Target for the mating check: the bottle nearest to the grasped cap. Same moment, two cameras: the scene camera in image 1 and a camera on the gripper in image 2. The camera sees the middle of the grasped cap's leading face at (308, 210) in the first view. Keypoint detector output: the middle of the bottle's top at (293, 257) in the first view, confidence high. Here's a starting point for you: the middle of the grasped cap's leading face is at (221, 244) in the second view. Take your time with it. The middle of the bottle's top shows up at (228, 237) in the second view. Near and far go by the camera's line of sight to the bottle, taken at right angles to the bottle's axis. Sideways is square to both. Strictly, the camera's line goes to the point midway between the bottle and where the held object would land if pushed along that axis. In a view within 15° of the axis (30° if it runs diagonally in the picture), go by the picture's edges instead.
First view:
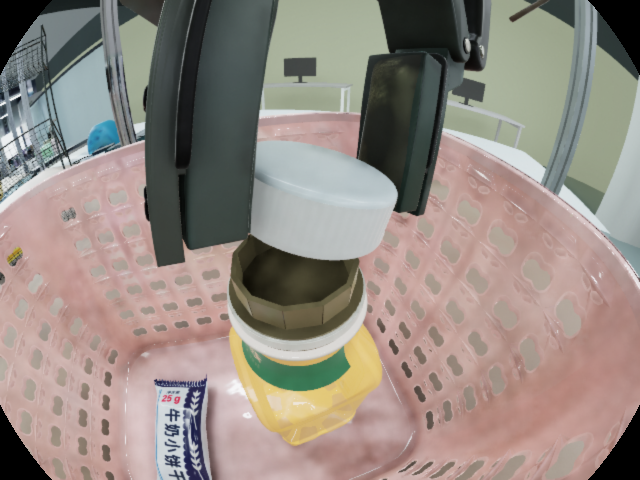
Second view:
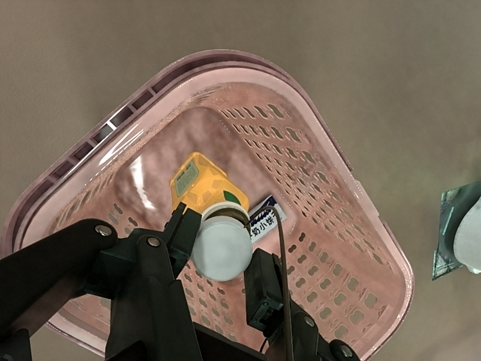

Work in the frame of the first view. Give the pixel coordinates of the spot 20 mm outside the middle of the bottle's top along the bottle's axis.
(288, 186)

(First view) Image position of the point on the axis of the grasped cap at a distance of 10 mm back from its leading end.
(318, 174)

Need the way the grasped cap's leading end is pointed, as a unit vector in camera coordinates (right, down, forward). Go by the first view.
[-0.25, 0.81, 0.54]

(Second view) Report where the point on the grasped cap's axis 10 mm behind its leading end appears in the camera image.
(222, 250)

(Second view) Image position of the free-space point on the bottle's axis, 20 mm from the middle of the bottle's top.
(237, 252)

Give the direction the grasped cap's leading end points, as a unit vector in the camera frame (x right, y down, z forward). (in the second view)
[-0.13, -0.09, 0.99]

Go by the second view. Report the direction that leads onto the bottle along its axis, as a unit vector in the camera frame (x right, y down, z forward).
[-0.30, -0.27, 0.91]

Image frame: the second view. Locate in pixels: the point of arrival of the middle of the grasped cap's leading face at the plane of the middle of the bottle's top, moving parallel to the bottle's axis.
(218, 237)

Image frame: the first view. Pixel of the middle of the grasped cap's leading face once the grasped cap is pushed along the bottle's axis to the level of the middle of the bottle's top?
(309, 240)

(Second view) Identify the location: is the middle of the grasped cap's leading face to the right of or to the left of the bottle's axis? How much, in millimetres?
7 mm left

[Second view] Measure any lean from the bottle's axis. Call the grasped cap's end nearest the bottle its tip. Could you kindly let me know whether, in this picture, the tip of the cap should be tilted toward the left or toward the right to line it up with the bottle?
The tip should be tilted toward the left.

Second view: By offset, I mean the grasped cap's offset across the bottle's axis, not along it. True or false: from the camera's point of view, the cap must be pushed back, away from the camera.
True

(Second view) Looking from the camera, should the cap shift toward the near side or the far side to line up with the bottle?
Far side

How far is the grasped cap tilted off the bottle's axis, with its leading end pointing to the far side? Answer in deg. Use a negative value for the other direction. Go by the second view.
14

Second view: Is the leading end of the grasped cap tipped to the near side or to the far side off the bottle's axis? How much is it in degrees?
14 deg to the far side

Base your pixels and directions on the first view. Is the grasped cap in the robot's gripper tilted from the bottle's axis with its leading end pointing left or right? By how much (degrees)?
14 deg left
